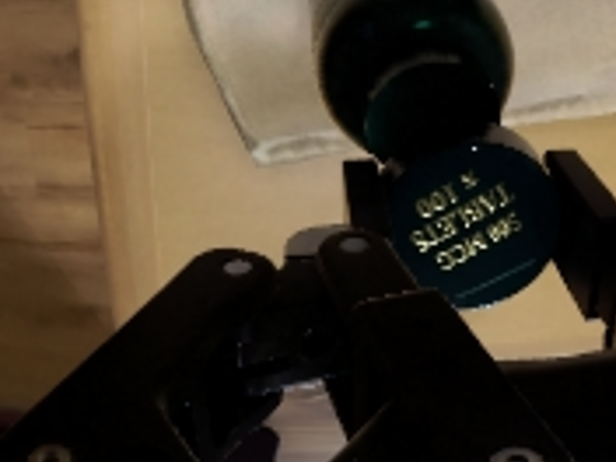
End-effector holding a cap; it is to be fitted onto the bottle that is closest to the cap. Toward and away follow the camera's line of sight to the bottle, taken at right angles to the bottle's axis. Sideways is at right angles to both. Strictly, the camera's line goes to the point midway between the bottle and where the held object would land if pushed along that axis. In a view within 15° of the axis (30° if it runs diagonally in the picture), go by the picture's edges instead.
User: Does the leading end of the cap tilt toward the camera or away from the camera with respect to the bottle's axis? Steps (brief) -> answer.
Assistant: Leading end at (461, 203)
10 mm back along its center line: (468, 224)
If it were straight, that would be at (470, 231)
The difference has a component of 7.3 px toward the camera
At about 3.54 px/mm, that's 7.3 / 3.54 = 2.1 mm
Its tail end leans asin(2.1 / 10) = 12° that way, so its leading end points away from the camera
Answer: away

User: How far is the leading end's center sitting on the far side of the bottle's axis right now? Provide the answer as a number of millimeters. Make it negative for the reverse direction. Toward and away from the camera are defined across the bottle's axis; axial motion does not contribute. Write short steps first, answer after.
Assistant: Leading end at (461, 203), bottle at (434, 123)
Gap along the axis ≈ 9.0 mm
Pushed straight on, it lands at (454, 179)
Its miss has a component of 59.4 px away from the camera
Scale that way ≈ 3.61 px/mm
Offset = 59.4 / 3.61 = 16.5 mm
Answer: 16.5

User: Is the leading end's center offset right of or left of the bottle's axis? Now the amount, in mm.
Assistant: 0.4 mm right
